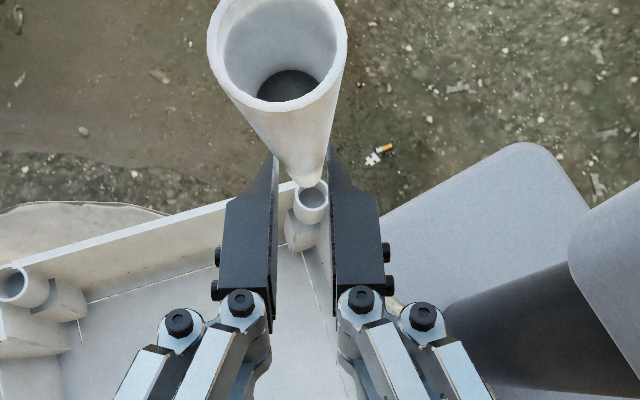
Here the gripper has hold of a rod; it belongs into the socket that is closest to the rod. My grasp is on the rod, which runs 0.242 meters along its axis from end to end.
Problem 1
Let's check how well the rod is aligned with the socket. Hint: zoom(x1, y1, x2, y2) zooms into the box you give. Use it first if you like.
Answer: zoom(230, 90, 370, 230)
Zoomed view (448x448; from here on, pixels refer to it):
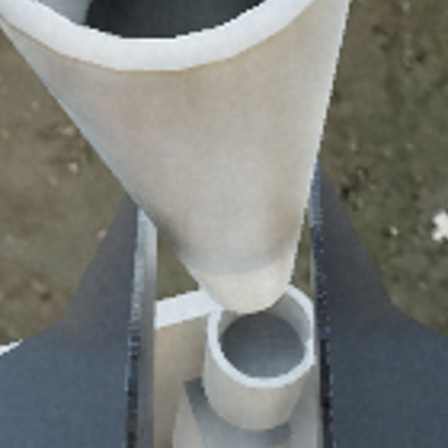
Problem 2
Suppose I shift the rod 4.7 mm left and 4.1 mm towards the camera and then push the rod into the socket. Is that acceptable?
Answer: Not yet. That move goes the wrong way. Tilt the rod's upper end 14 deg away from the camera, pivoting on its leading end. Shift the rod 4.7 mm right and 4.1 mm towards the camera. Then guide it straight in.
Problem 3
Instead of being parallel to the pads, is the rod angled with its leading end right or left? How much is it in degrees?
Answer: 0 deg
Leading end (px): [244, 265]
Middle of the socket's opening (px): [264, 333]
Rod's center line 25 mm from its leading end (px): [242, 255]
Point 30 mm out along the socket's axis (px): [275, 278]
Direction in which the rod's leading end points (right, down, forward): [-0.01, 0.01, 1.00]
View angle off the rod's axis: 3 deg
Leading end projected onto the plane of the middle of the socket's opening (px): [239, 303]
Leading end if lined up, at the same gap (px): [271, 296]
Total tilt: 14 deg
